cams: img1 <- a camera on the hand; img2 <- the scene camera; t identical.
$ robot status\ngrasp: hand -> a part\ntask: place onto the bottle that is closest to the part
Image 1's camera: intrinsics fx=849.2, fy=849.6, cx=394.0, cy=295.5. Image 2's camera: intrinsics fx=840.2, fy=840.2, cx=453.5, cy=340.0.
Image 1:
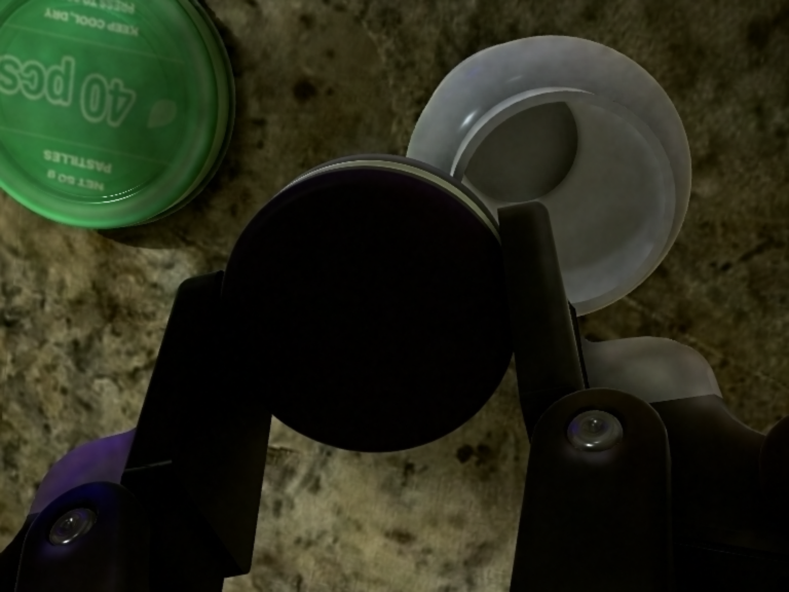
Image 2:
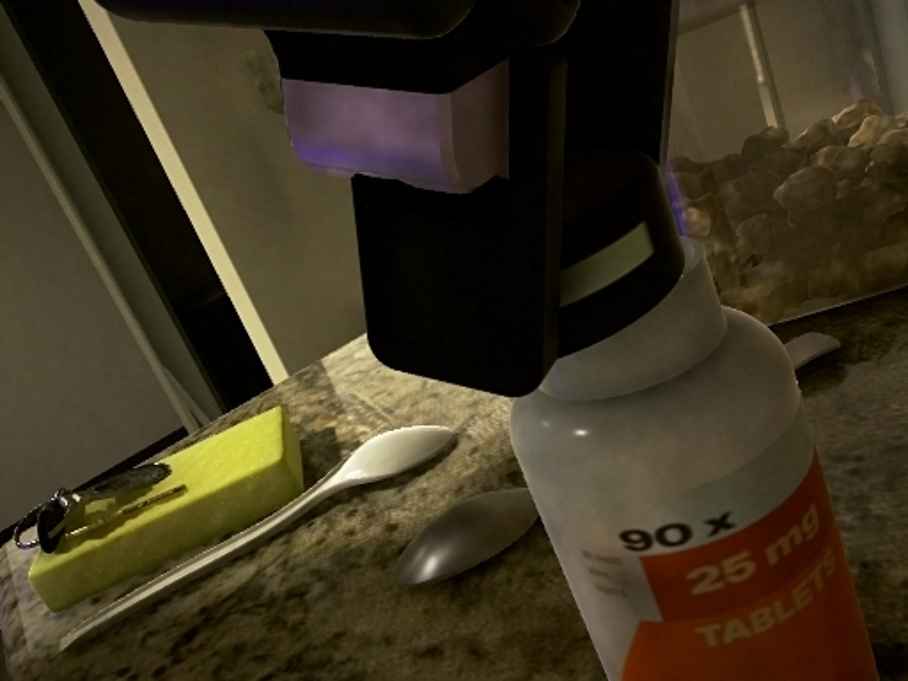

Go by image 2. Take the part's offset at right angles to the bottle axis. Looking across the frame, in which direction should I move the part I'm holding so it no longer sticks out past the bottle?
To the right.
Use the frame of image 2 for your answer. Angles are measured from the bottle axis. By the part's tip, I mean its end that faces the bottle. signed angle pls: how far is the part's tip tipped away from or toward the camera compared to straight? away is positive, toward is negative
+3°
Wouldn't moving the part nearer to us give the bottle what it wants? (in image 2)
No
